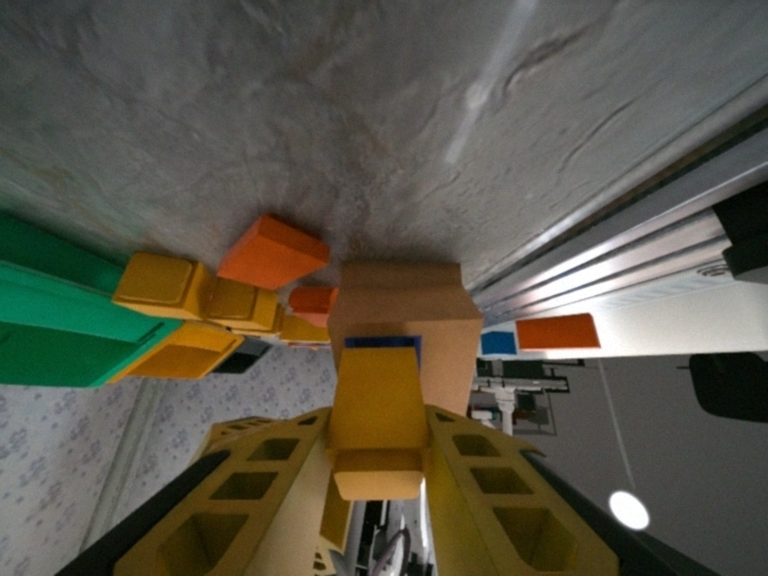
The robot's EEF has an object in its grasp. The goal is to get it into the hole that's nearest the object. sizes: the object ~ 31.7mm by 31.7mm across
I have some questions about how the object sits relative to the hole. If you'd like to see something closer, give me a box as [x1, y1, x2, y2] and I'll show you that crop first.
[220, 306, 490, 576]
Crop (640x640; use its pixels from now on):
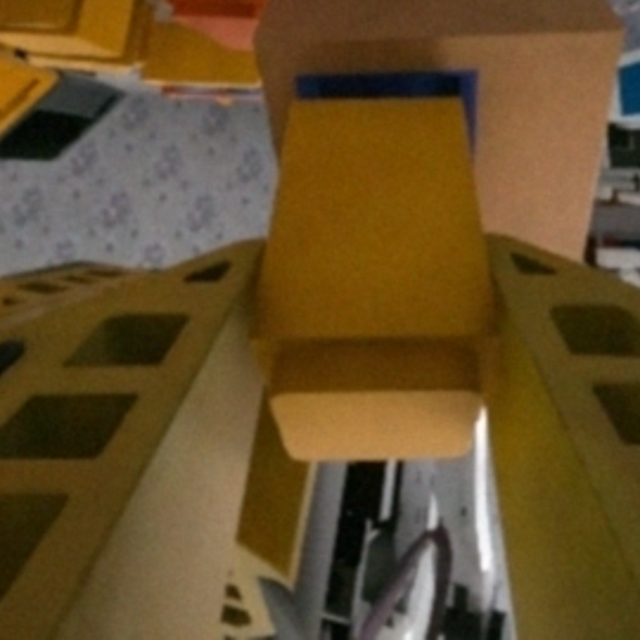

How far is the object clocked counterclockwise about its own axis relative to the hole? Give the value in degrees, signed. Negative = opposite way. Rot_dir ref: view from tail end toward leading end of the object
-2

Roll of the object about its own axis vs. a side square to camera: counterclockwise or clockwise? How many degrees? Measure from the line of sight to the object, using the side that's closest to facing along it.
counterclockwise, 1 deg

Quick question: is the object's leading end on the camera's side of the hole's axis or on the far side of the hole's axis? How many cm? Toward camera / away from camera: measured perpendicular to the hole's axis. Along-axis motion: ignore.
camera's side, 0.01 cm

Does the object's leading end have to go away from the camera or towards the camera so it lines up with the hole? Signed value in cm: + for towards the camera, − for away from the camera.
-0.01

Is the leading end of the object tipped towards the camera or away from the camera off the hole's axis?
towards

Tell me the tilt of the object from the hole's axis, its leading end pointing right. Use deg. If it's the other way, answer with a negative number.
-1
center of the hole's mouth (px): [390, 139]
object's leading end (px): [378, 152]
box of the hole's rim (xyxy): [302, 75, 470, 194]
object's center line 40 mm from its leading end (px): [377, 399]
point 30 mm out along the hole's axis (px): [388, 284]
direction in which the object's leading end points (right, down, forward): [-0.01, -0.55, 0.83]
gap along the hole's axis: 0.38 cm
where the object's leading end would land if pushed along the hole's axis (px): [378, 138]
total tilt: 6 deg
